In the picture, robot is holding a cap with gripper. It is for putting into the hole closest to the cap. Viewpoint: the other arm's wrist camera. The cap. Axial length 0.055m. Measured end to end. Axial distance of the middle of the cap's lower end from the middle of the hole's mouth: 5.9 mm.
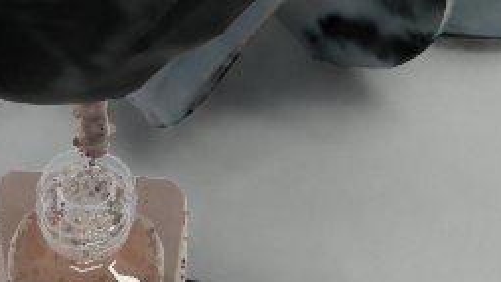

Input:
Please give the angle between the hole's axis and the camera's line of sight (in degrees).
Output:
36°

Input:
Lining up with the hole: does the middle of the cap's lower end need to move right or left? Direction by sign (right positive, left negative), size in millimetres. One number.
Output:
-1

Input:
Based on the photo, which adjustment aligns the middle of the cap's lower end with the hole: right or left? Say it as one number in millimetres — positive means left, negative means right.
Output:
1

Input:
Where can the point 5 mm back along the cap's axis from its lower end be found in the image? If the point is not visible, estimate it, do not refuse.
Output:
(90, 124)

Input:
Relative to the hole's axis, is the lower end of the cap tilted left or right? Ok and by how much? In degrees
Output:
Right, 4°

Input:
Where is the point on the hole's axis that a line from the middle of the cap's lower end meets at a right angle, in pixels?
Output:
(87, 150)

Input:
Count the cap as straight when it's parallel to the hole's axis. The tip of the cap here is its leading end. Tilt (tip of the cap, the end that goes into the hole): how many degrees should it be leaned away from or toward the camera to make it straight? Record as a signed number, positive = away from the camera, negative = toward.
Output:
-10°

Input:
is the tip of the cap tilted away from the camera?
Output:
yes

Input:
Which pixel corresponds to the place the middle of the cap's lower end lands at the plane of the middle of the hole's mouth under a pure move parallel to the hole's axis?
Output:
(91, 178)

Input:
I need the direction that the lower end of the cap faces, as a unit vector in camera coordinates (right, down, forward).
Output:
[-0.01, 0.42, 0.91]

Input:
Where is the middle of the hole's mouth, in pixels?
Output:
(86, 182)

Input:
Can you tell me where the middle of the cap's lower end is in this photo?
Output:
(92, 146)
